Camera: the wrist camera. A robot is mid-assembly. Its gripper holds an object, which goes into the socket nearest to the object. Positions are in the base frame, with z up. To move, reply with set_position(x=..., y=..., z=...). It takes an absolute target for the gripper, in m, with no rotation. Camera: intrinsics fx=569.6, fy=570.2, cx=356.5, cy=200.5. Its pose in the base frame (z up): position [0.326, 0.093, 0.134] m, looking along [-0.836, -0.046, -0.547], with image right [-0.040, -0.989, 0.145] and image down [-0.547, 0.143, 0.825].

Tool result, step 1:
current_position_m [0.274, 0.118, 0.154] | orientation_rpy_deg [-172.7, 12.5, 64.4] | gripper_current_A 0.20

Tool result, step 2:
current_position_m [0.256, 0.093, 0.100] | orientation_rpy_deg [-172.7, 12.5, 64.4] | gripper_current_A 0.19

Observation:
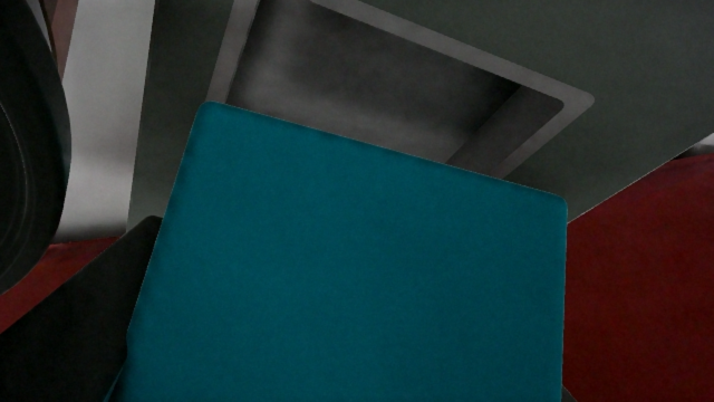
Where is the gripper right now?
[0.256, 0.093, 0.100]

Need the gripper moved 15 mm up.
set_position(x=0.256, y=0.093, z=0.115)

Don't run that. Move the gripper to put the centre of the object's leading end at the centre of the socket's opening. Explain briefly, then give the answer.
Now at [0.256, 0.093, 0.100]
Move by [-0.003, -0.004, -0.014]
x: 0.256 - 0.003 = 0.253
y: 0.093 - 0.004 = 0.089
z: 0.100 - 0.014 = 0.086
Answer: set_position(x=0.253, y=0.089, z=0.086)
